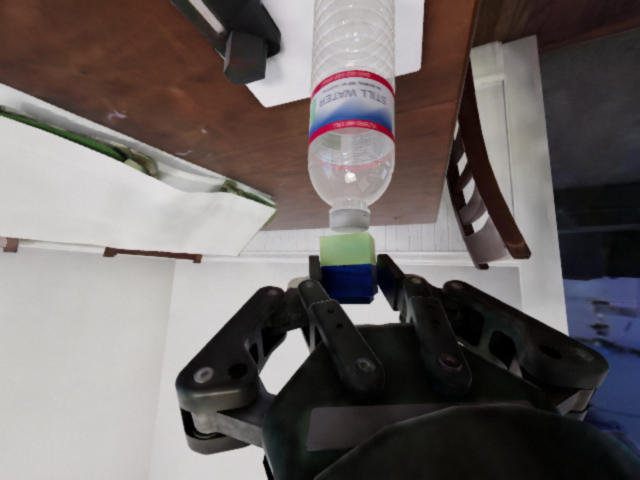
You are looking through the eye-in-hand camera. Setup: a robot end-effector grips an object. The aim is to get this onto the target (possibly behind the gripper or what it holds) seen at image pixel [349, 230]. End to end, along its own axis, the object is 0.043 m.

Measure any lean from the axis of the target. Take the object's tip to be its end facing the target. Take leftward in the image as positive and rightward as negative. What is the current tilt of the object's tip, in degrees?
4°
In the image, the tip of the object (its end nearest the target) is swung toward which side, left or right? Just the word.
left
